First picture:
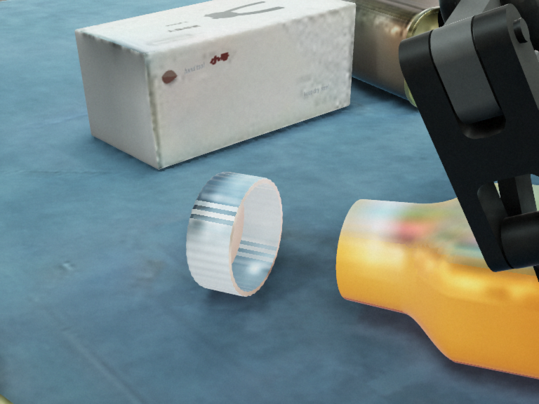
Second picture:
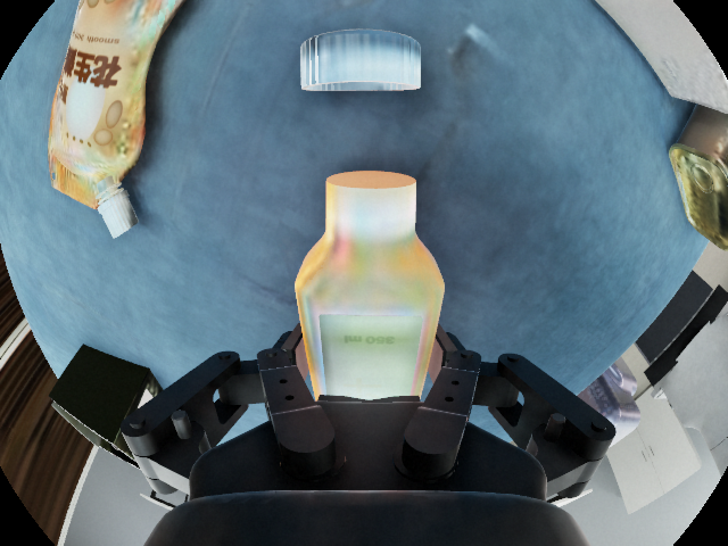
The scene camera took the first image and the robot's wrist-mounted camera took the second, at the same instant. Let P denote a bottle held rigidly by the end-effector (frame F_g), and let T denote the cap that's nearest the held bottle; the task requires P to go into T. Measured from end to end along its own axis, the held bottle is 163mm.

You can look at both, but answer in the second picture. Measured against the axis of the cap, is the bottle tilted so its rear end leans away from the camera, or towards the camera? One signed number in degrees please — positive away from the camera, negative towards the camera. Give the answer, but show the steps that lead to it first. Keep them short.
If it were straight, the bottle would be seen about 104° from end-on
It's seen about 101° from end-on
Its rear end leans 104 - 101 = 3° towards the camera, so its leading end points away from the camera
Answer: -3
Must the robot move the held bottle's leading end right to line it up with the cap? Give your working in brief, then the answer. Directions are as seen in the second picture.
Leading end at (371, 178), cap at (360, 86)
Gap along the axis ≈ 34.0 mm
Pushed straight in, it lands at (371, 86)
Its miss has a component of 10.6 px right
Scale that way ≈ 2.93 px/mm
Offset = 10.6 / 2.93 = 3.6 mm
Answer: no
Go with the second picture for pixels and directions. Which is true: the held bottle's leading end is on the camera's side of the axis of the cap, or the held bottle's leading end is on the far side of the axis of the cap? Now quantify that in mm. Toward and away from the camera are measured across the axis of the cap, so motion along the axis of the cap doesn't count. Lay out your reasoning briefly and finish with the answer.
The second picture: leading end at (371, 178), cap at (360, 86)
The first picture: leading end at (355, 249), cap at (257, 237)
Let g be the gap along the axis, d the offset away from the second picture's camera, and s the offset to the right in the second picture
s ≈ 3.6 mm
In the second picture it looks 33.8 mm out along the axis: 1.0 g + 0.09 d = 33.8
In the first picture it looks -2.2 mm across the axis (down is positive): 0.87 d - 0.49 s = -2.2
Solving: g = 33.8 mm, d = -0.5 mm
Answer: camera's side, 0.5 mm
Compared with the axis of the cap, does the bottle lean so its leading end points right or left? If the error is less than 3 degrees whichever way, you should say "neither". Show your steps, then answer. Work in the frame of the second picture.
Leading end at (371, 178)
50 mm back along its center line: (369, 291)
If it were straight, that would be at (370, 289)
The difference has a component of 0.8 px left
At about 2.23 px/mm, that's 0.8 / 2.23 = 0.4 mm
Its rear end leans asin(0.4 / 50) = 0° that way
Answer: neither
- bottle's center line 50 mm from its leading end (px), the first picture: (510, 273)
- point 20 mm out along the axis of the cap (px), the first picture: (311, 247)
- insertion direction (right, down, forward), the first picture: [-0.90, -0.16, 0.41]
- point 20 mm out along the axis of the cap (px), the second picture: (361, 141)
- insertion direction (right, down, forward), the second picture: [0.00, -0.84, -0.54]
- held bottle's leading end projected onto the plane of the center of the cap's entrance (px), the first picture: (261, 231)
